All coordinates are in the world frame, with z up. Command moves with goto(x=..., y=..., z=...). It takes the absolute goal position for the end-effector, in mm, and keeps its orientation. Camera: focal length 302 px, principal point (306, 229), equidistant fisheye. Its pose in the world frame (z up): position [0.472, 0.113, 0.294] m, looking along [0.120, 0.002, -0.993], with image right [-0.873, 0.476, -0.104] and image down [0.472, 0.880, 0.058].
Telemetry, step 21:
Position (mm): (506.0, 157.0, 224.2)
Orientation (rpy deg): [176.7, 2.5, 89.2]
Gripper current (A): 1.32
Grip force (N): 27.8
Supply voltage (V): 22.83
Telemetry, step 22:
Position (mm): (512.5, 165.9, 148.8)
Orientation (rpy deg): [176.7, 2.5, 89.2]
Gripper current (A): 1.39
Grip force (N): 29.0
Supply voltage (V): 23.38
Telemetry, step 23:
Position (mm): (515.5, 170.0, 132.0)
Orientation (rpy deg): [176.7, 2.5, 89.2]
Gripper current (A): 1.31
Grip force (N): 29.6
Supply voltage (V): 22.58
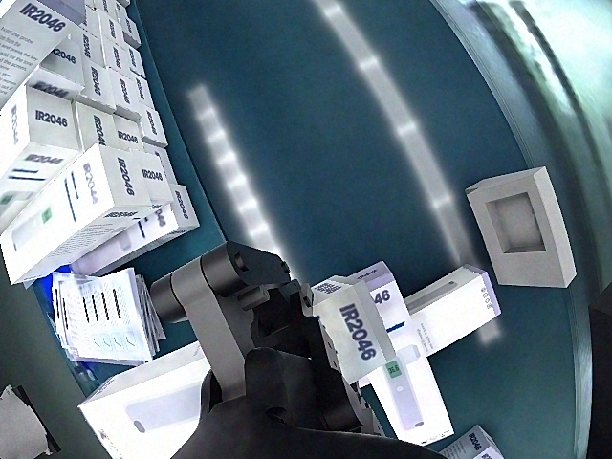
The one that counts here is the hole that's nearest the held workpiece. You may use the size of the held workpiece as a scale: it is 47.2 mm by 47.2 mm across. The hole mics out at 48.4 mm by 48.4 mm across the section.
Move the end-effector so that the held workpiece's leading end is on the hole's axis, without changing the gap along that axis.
goto(x=516.1, y=179.1, z=132.0)
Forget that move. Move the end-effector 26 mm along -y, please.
goto(x=515.5, y=144.0, z=132.0)
